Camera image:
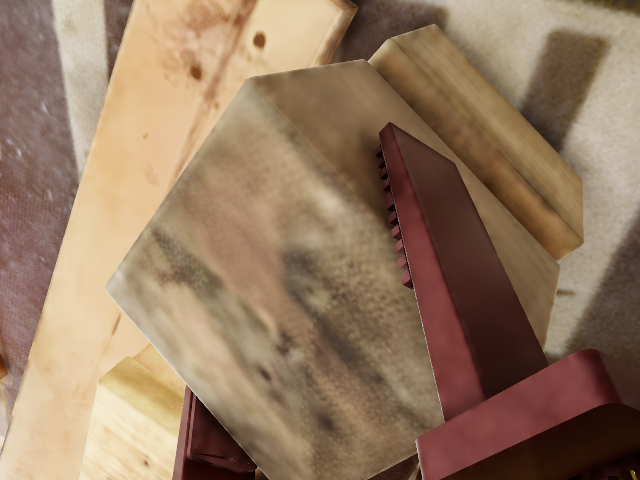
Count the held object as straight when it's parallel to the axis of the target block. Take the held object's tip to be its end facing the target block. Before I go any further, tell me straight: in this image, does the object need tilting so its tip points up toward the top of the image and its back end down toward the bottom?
Yes
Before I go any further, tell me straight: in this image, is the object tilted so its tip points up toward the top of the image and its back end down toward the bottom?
No
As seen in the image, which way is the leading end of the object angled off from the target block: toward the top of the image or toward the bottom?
bottom
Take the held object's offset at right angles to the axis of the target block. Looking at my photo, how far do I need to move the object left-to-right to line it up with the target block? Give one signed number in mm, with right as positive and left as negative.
+4 mm
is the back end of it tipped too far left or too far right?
left
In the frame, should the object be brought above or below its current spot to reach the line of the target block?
Above
